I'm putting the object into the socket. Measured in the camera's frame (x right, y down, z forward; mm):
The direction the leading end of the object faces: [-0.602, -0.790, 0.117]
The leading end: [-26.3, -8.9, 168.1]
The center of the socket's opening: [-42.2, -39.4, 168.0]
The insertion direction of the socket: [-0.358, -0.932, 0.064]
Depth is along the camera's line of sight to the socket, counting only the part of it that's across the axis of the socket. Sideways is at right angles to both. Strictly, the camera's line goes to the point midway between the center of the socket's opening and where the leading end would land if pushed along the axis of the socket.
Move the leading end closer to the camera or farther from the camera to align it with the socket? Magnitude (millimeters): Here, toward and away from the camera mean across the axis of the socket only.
Closer, 1.8 mm
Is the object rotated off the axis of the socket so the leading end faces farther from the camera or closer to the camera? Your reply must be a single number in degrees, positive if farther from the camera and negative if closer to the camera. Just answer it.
+6
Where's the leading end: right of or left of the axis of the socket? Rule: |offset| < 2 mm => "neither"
Right
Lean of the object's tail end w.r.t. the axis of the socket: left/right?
Right
